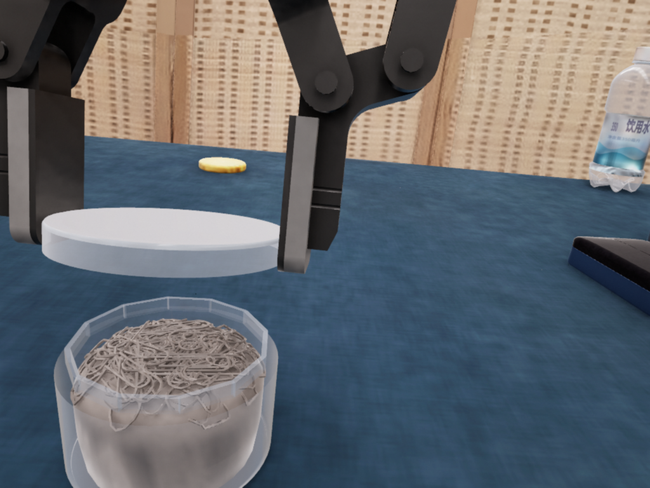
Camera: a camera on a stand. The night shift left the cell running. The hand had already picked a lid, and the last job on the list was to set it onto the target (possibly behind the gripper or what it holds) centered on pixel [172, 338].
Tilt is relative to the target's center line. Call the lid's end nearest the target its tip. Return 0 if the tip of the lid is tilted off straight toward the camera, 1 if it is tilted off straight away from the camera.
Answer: 0
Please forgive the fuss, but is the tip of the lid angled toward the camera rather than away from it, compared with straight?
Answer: Yes
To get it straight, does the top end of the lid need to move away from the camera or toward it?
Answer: Toward
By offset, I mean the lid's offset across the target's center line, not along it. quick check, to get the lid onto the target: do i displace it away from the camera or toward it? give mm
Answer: toward the camera, 2.6 mm
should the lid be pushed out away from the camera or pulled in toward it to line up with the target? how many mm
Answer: pulled in toward the camera, 2.6 mm
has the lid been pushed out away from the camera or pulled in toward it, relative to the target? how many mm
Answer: pushed out away from the camera, 2.6 mm
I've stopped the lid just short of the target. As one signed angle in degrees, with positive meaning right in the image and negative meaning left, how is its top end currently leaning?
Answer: 3°
